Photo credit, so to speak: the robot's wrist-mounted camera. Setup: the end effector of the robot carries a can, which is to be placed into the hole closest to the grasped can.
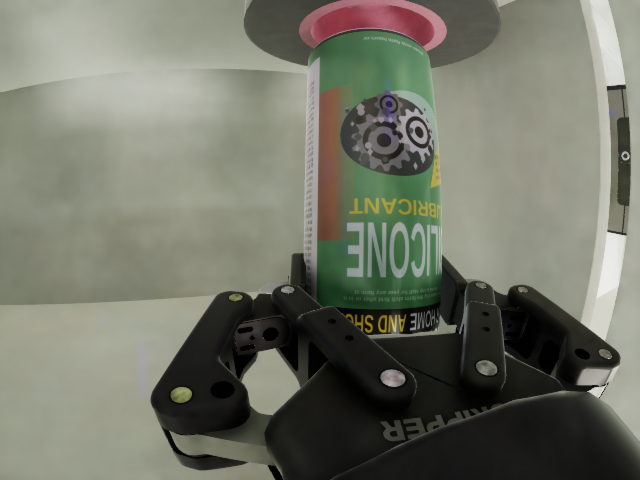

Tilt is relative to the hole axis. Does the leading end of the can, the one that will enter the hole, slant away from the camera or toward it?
away
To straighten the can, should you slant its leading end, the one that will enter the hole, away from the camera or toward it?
toward
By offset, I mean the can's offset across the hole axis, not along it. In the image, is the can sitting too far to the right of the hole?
No
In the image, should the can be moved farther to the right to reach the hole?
Yes
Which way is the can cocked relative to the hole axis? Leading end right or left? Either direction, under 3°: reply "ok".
ok
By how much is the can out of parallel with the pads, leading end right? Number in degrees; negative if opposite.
0
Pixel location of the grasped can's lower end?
[368, 61]
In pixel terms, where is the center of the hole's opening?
[373, 34]
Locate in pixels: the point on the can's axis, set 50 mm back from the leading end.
[372, 145]
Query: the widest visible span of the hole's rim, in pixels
123 px
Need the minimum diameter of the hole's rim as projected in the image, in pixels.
52 px
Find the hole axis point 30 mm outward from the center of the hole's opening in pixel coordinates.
[374, 82]
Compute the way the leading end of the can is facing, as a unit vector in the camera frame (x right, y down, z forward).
[0.01, -1.00, 0.03]
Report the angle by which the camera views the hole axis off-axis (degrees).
64°
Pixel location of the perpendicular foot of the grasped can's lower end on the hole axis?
[374, 61]
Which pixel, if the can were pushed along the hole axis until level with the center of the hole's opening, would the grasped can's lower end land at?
[367, 33]
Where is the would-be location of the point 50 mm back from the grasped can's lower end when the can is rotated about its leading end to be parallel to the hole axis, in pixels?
[369, 149]
